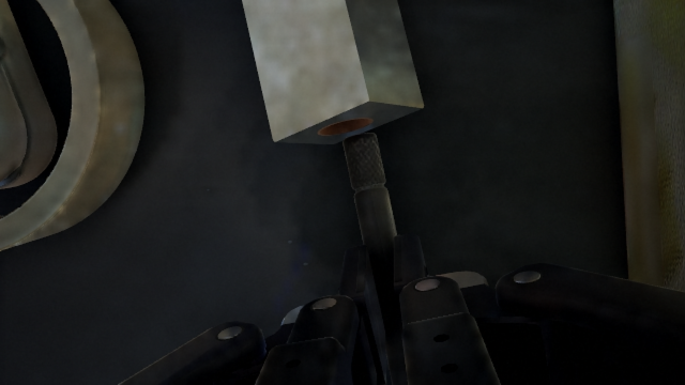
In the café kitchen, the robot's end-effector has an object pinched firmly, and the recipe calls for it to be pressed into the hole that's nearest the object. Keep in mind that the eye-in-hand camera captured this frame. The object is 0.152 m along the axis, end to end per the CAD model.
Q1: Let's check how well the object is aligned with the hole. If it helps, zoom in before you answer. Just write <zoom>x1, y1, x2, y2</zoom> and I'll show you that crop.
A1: <zoom>270, 80, 460, 270</zoom>
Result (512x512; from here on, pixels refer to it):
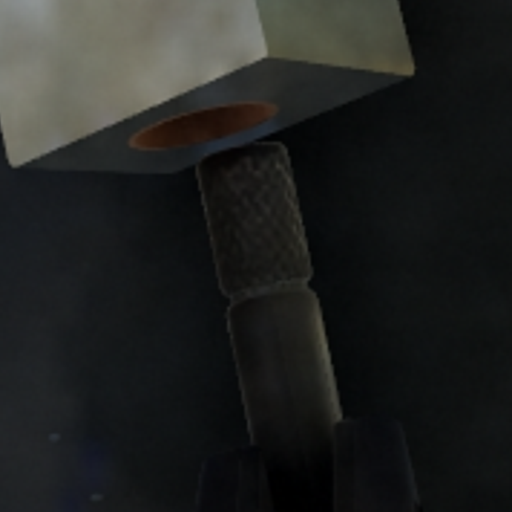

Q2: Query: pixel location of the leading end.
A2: (239, 150)

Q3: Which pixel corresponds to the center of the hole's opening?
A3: (203, 126)

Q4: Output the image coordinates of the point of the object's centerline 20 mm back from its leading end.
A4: (280, 350)

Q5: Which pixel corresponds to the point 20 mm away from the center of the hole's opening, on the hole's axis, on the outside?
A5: (251, 332)

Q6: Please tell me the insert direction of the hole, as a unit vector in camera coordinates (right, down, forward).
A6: [-0.23, -0.97, 0.13]

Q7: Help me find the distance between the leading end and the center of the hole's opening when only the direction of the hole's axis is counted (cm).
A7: 0.13

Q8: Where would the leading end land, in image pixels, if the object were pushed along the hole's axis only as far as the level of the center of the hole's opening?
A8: (236, 138)

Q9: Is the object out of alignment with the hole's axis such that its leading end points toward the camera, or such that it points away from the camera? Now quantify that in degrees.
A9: 4 degrees toward

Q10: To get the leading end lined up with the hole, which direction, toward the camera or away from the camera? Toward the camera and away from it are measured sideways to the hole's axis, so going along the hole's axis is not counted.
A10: toward

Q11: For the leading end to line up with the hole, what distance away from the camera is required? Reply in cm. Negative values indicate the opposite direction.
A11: -0.83

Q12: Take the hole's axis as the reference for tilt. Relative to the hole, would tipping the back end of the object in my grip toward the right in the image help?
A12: Yes

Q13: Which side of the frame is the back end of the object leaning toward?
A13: Left
